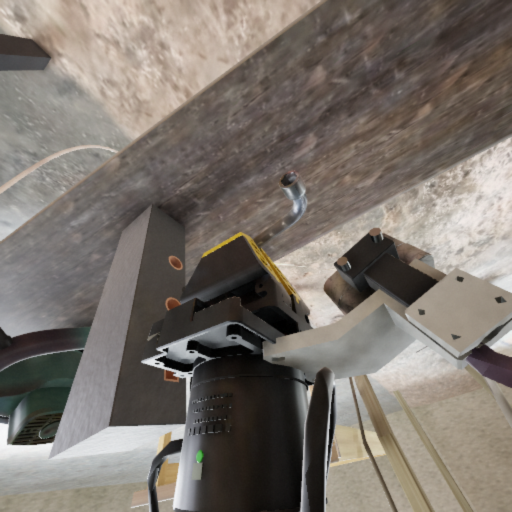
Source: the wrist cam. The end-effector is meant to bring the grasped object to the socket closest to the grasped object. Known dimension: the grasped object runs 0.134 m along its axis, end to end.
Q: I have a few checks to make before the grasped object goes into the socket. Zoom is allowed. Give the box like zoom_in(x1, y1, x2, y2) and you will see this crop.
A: zoom_in(120, 260, 220, 360)
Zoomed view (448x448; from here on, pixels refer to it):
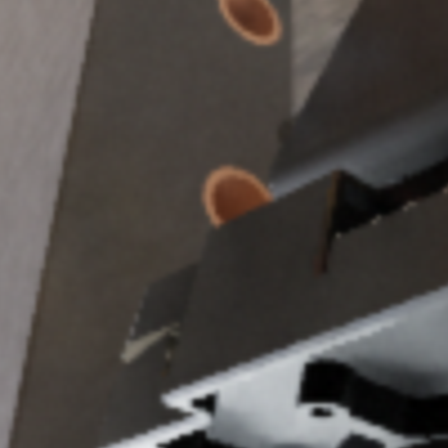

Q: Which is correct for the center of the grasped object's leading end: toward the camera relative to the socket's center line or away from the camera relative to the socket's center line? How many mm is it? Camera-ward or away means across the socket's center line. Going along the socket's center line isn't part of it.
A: Toward, 5.4 mm

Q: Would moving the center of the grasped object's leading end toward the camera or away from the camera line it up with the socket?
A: Away

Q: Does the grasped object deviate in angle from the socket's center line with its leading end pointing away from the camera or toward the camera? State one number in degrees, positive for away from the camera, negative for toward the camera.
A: -1
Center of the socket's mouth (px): [242, 207]
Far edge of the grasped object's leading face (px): [319, 136]
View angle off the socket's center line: 51°
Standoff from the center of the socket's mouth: 24.5 mm
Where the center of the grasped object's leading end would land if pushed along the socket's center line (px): [219, 205]
